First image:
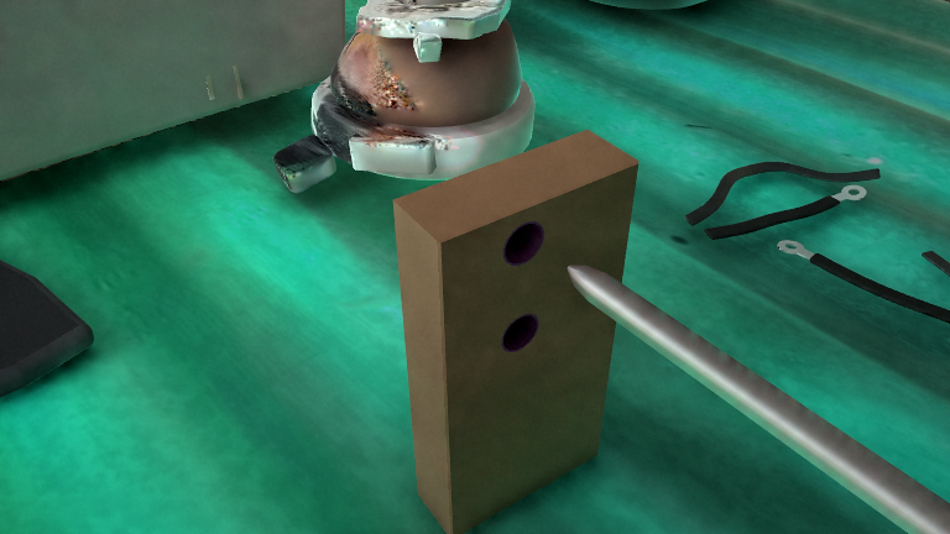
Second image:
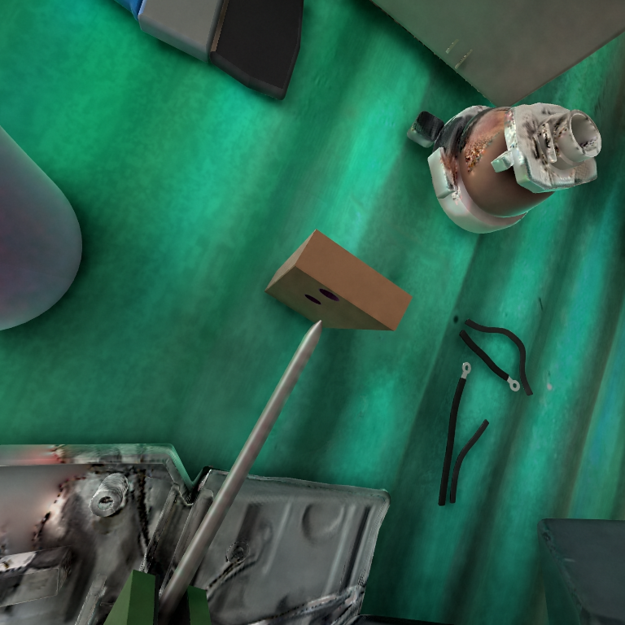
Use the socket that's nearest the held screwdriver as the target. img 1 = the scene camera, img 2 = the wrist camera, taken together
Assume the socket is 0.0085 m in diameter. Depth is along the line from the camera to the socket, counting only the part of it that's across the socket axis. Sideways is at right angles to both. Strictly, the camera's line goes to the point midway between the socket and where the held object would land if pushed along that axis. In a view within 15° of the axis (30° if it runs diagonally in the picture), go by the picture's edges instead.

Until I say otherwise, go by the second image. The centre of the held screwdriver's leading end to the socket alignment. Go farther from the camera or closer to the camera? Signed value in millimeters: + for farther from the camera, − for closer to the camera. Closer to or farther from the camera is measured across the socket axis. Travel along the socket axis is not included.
0

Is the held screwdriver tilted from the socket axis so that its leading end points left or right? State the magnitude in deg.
Left, 1°

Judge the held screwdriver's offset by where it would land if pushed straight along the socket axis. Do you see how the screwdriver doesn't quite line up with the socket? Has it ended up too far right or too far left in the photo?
It's ended up too far right.

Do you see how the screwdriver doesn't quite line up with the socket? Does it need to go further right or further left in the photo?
It needs to go further left.

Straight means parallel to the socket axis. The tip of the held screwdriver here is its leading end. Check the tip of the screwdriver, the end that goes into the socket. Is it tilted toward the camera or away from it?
Away from it

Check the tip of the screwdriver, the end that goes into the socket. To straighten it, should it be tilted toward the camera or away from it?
Toward the camera
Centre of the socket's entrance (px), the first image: [523, 243]
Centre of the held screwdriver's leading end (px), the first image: [569, 267]
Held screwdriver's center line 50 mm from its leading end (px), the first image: [807, 433]
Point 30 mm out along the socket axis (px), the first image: [635, 336]
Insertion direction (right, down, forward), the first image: [-0.56, -0.51, 0.65]
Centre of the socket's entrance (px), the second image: [328, 294]
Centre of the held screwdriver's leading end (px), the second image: [321, 320]
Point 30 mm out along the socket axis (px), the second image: [290, 362]
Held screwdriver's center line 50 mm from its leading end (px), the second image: [253, 445]
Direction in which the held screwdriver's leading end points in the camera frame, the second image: [0.47, -0.84, 0.27]
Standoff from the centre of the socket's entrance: 10 mm
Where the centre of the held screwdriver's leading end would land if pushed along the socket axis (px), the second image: [333, 298]
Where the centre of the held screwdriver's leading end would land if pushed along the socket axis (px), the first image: [534, 239]

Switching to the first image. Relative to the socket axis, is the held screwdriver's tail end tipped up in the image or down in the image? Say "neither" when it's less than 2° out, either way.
Up
